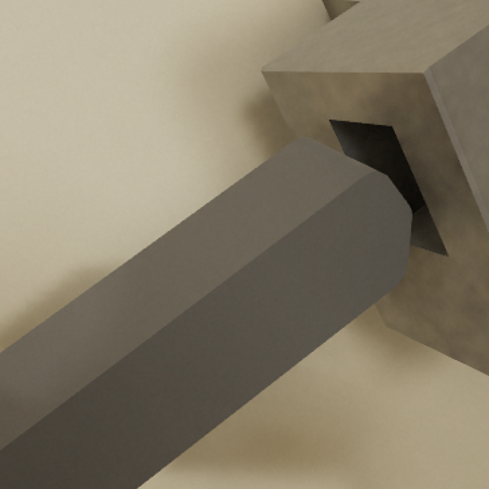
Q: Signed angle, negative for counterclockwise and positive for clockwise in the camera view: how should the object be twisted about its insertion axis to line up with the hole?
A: -16°

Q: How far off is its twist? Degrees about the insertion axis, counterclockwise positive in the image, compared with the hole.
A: -16

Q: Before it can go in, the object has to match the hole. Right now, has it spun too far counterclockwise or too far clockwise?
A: clockwise

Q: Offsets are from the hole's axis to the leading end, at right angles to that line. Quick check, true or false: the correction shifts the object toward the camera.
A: False

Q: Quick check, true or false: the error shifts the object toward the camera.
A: True

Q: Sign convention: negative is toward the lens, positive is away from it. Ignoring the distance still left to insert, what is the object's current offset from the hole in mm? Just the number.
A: -2
